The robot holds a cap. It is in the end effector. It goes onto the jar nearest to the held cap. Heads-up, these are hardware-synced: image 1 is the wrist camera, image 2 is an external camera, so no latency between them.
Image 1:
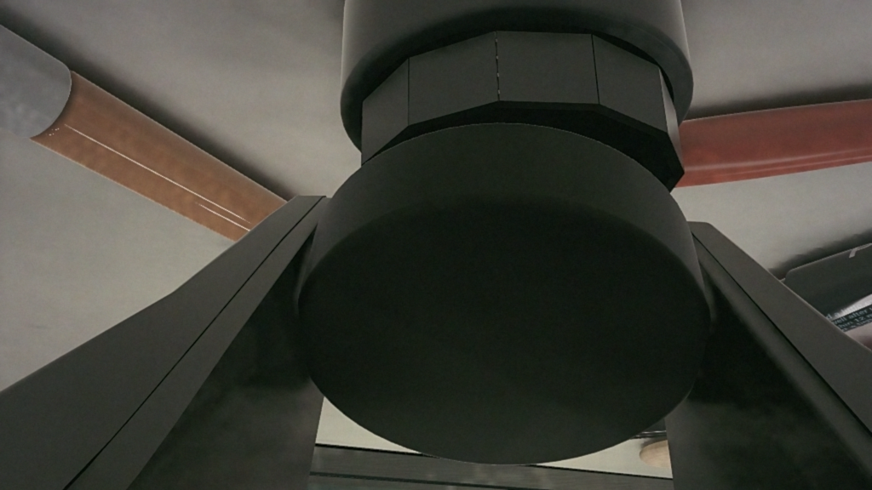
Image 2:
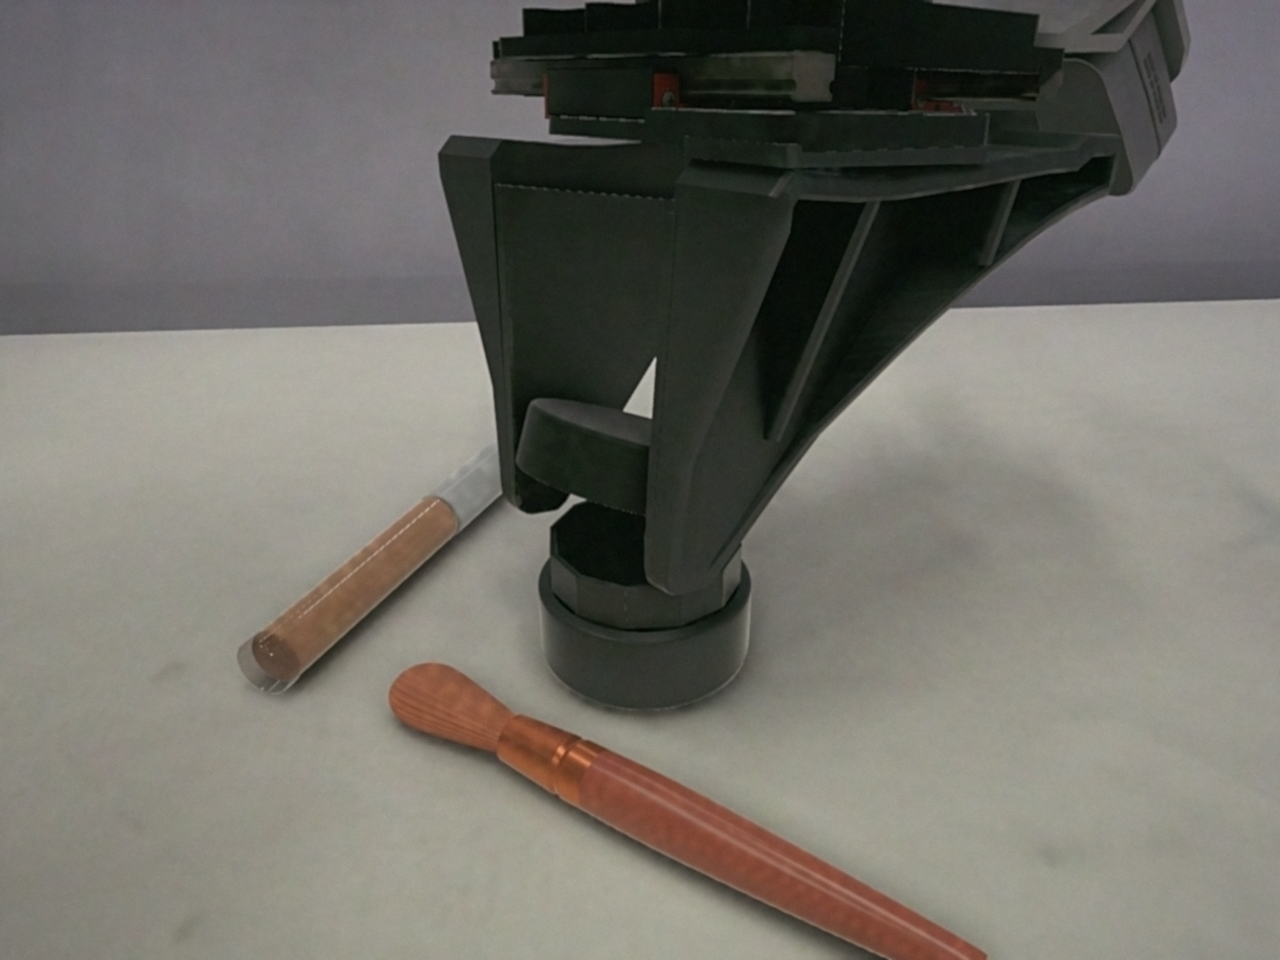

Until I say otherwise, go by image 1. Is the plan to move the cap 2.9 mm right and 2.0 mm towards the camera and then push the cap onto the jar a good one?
No. Tilt the cap's back end 2° right and 23° away from the camera, pivoting on its leading end. Then make that move, and push it straight on.
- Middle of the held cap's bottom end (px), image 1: (499, 276)
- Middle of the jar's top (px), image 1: (518, 189)
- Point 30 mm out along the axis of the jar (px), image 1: (531, 422)
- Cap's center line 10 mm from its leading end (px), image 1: (498, 337)
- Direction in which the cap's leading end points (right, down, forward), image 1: [0.07, -0.69, 0.72]
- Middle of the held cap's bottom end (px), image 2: (627, 488)
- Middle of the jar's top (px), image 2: (644, 535)
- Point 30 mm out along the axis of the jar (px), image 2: (643, 407)
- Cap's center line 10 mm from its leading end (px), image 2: (639, 443)
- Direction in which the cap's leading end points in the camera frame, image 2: [-0.25, 0.95, 0.17]
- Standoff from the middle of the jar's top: 11.1 mm
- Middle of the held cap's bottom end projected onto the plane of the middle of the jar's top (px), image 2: (627, 534)
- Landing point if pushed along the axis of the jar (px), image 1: (495, 198)

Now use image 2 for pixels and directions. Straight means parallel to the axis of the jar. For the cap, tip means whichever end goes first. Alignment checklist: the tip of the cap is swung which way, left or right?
left

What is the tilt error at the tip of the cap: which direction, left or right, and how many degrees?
Left, 15°

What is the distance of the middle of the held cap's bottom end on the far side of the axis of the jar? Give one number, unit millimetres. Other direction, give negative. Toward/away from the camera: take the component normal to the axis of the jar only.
0.7

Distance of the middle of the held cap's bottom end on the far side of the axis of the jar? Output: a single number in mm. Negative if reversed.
0.7
